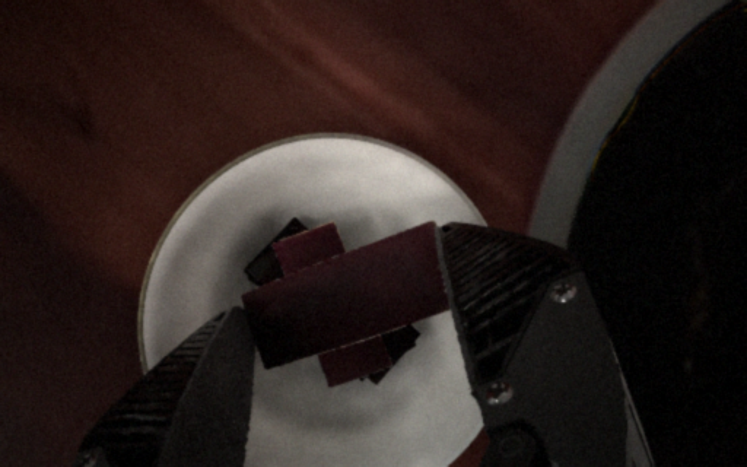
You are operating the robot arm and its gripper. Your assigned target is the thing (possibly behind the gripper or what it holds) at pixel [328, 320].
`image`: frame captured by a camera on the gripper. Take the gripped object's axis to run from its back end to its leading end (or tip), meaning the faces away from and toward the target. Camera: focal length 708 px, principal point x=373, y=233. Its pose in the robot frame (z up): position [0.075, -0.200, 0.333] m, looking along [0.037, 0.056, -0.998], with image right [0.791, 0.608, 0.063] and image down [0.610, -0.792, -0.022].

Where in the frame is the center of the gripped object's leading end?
x=349, y=297
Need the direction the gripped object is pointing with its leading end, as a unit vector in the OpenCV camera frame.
[0.19, -0.06, 0.98]
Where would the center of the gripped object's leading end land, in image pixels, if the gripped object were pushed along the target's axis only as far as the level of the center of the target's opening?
x=348, y=294
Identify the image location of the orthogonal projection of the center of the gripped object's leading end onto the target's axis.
x=328, y=326
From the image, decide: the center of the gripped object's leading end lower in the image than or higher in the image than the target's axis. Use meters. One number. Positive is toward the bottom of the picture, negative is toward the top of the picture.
-0.0078
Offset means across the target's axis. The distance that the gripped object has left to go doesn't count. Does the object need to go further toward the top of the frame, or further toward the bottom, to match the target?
Further toward the bottom
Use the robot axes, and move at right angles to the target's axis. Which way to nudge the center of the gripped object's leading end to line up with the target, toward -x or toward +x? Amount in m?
0.0002 m +x
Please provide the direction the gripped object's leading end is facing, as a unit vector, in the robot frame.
[0.15, 0.22, -0.96]
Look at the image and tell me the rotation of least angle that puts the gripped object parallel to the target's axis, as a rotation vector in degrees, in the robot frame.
[-13, 9, 0]
